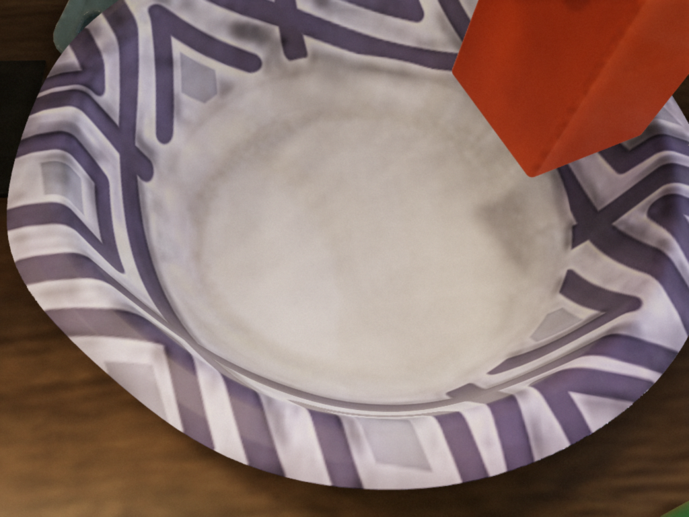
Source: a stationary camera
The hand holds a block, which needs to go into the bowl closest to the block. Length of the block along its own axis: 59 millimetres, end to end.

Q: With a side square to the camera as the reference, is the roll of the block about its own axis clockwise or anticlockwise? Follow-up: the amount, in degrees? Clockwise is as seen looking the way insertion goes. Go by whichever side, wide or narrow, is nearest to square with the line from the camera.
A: clockwise, 32°
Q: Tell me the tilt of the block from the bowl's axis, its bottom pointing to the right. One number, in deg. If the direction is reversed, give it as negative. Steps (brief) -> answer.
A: Bottom at (544,104)
20 mm back along its center line: (586,31)
If it were straight, that would be at (577,25)
The difference has a component of 10.2 px to the right
At about 5.6 px/mm, that's 10.2 / 5.6 = 1.8 mm
Its back end leans asin(1.8 / 20) = 5° that way, so its bottom points to the left
Final answer: -5
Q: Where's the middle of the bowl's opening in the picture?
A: (373,134)
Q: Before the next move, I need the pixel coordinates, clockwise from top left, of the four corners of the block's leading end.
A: (448,72), (559,37), (642,136), (528,182)
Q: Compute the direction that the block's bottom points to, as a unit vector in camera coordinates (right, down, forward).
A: [-0.14, 0.48, 0.87]
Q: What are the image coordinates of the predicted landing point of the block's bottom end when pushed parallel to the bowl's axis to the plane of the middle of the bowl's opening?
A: (527,146)
